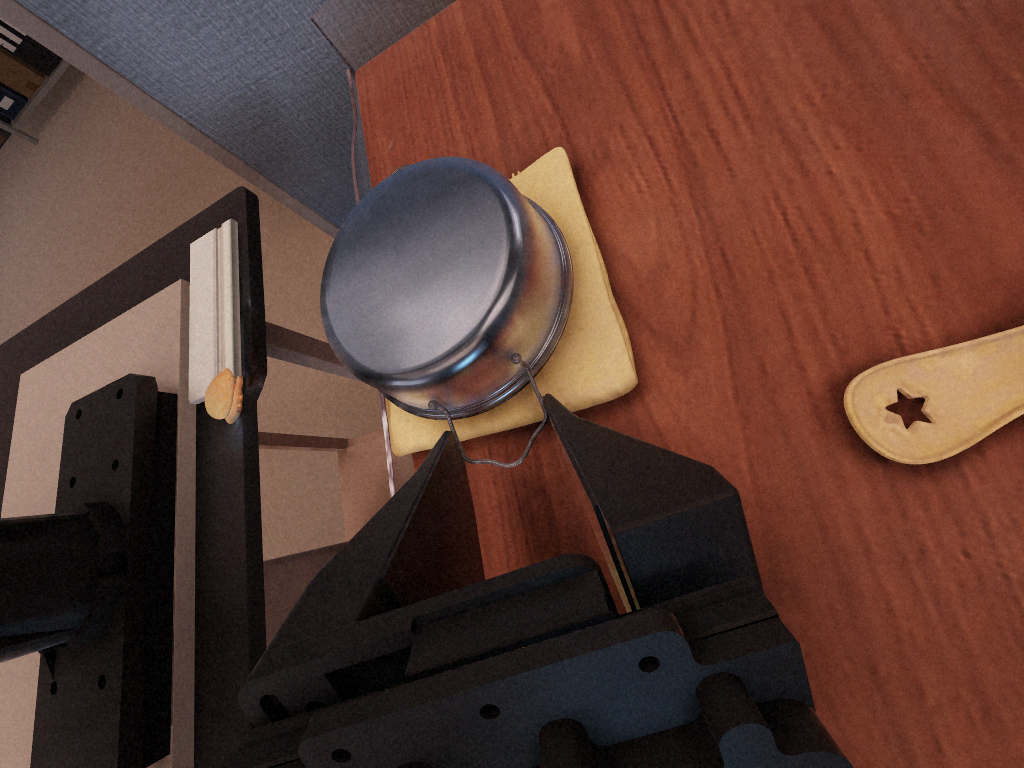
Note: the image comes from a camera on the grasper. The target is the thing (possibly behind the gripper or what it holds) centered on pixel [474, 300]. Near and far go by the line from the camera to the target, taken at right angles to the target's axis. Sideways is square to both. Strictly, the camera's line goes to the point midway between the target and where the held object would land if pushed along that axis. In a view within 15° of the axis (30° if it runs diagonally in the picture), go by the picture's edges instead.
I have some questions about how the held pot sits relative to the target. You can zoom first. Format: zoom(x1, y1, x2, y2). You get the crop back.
zoom(190, 0, 770, 580)
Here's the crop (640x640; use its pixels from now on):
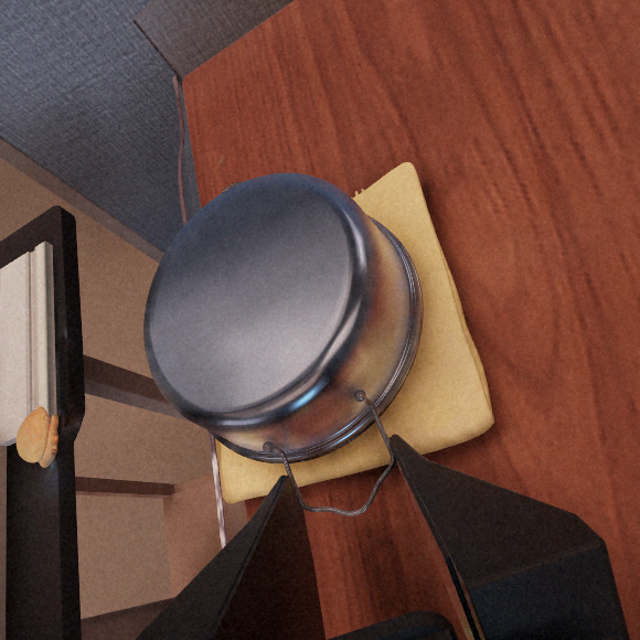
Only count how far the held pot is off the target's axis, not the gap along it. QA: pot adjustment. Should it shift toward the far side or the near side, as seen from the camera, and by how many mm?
Near side, 6.1 mm
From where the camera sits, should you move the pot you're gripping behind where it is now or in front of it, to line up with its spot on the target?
In front
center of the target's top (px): [313, 331]
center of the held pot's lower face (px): [292, 330]
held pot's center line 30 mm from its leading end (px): [244, 293]
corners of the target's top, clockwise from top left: [190, 271], [410, 158], [493, 419], [219, 500]
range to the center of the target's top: 16.6 cm
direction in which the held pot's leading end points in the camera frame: [0.37, 0.20, 0.91]
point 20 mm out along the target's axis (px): [286, 308]
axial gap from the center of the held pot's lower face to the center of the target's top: 2.3 mm
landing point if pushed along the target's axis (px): [295, 333]
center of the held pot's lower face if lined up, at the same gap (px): [311, 329]
